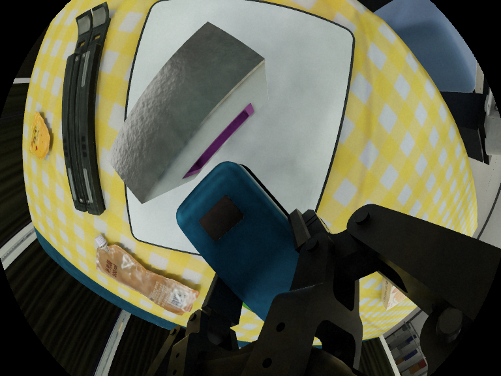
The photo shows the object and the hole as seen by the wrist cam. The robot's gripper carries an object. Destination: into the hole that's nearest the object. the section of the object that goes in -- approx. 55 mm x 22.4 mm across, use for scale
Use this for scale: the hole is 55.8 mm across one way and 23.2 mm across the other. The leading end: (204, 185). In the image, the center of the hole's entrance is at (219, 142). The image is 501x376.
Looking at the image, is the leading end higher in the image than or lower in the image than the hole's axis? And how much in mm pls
27.1 mm lower
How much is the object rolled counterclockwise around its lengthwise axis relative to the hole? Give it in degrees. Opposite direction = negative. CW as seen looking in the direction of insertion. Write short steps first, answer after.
Across its leading end, its midline runs from (184, 207) to (227, 161)
Matched to the hole, that would run from (184, 207) to (227, 161)
So it's rolled about 0°
So: 0
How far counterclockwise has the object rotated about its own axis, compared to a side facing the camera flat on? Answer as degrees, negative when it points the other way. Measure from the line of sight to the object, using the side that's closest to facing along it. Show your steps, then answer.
Across its leading end, its midline runs from (184, 207) to (227, 161)
Square to the camera, that would run from (177, 207) to (230, 165)
So it's rolled about 25° counterclockwise
So: 25
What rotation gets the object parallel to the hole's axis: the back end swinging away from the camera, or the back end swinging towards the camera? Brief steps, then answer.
If it were straight, the object would be seen about 84° from end-on
It's seen about 72° from end-on
Its back end leans 84 - 72 = 12° towards the camera, so its leading end points away from the camera
So: Away
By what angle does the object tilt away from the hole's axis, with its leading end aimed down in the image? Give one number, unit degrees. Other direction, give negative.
-5
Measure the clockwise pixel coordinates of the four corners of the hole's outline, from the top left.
(244, 109), (249, 115), (200, 168), (187, 173)
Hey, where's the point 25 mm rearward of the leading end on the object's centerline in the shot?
(228, 216)
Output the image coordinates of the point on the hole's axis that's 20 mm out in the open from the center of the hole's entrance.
(239, 162)
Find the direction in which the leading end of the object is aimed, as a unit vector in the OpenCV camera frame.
[-0.65, -0.75, 0.14]
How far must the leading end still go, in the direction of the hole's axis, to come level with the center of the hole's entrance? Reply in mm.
14.8 mm
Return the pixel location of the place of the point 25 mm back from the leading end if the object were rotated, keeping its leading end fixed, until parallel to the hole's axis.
(232, 213)
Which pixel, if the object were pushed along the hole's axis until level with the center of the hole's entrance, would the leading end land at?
(188, 169)
